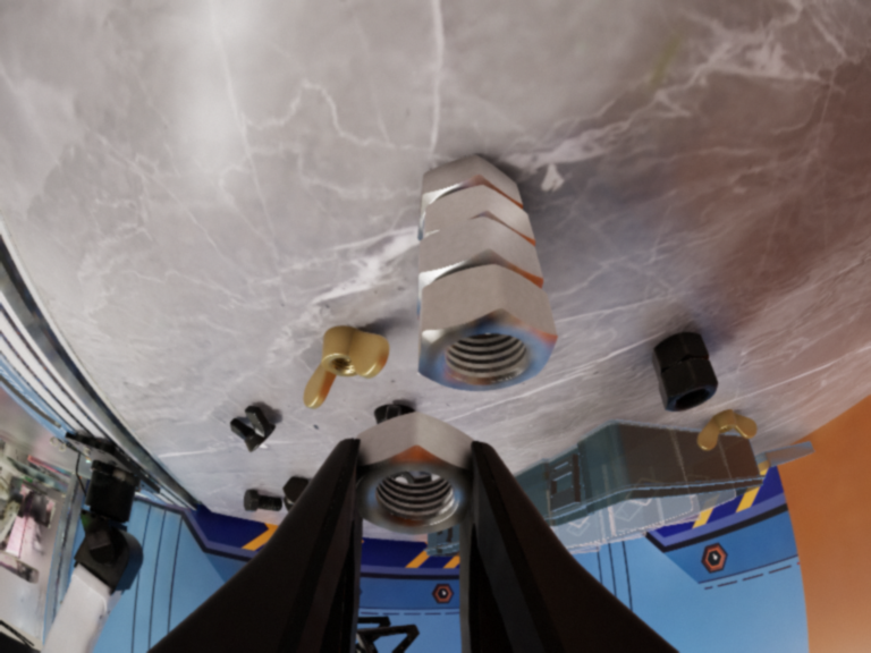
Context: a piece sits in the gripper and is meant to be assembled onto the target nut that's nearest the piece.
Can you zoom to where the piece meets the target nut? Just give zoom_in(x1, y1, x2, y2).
zoom_in(300, 200, 640, 540)
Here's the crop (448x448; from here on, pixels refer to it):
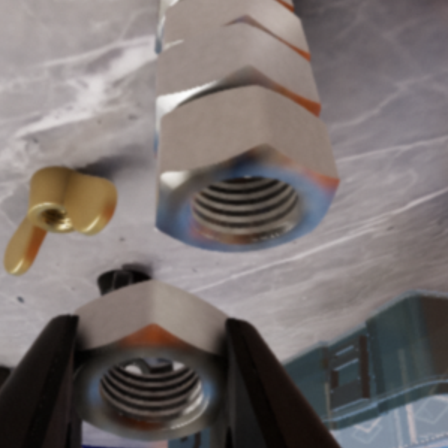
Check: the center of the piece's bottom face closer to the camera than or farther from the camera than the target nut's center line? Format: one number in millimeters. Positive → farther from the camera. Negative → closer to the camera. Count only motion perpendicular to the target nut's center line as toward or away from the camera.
20
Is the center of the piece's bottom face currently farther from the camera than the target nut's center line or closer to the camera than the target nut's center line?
Farther
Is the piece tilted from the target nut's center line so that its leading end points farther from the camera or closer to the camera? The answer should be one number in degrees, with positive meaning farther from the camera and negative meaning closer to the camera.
27
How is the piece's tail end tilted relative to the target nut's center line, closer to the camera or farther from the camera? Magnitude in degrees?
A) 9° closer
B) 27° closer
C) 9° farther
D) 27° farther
B
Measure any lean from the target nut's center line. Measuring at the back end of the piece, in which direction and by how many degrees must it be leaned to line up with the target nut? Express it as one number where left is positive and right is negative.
+2°
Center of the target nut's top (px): [244, 214]
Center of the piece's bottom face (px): [150, 340]
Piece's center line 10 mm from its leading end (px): [150, 388]
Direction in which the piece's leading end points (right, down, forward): [-0.03, -0.42, 0.90]
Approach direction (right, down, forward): [0.00, -0.79, 0.61]
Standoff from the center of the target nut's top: 10 mm
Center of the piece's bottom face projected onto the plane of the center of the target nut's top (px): [152, 280]
